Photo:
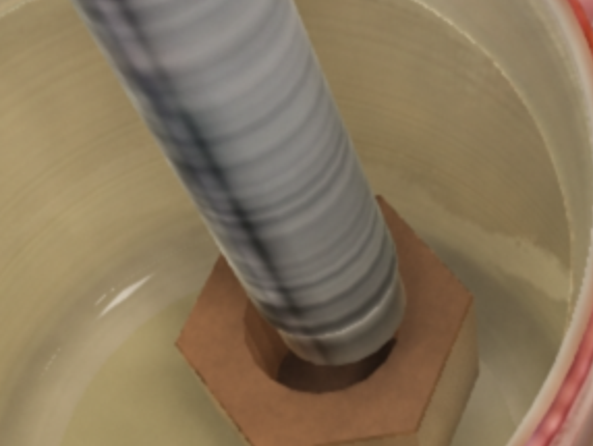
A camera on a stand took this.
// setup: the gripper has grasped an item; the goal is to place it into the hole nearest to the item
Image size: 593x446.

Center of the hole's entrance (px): (321, 318)
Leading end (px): (346, 317)
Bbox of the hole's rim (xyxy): [243, 246, 402, 394]
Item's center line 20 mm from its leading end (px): (295, 217)
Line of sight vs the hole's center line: 25°
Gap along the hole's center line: 2.0 mm
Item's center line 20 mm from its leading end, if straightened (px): (323, 241)
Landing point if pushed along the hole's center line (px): (348, 323)
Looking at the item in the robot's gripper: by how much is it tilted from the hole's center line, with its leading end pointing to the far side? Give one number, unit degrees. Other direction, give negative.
-12
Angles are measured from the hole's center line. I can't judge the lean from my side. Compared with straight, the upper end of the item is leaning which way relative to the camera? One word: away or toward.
away
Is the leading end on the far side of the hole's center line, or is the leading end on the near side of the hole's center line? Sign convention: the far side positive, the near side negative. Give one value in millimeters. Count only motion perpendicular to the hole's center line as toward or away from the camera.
-1.8
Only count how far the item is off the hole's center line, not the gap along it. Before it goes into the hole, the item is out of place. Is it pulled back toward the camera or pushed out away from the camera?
Pulled back
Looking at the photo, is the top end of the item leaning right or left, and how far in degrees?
Left, 6°
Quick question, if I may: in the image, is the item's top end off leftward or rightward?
It is off 6° leftward.
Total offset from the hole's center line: 3.4 mm
